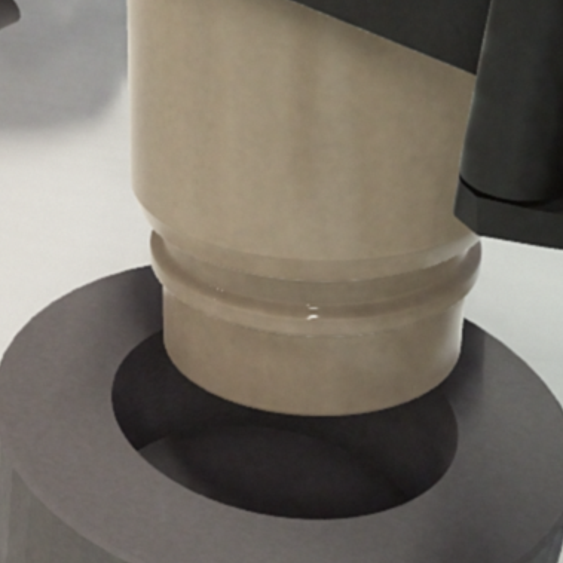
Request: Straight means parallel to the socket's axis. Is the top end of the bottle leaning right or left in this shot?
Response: Left.

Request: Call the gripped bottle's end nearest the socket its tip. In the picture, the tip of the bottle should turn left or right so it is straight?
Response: left

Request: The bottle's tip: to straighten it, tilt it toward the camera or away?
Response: Away, by 3°.

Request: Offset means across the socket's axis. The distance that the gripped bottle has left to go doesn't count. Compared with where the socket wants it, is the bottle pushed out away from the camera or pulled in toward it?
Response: Pushed out

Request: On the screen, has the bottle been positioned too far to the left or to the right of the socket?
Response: It has been positioned too far to the right.

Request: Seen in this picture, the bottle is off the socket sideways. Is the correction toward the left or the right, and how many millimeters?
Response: Toward the left, 2.3 mm
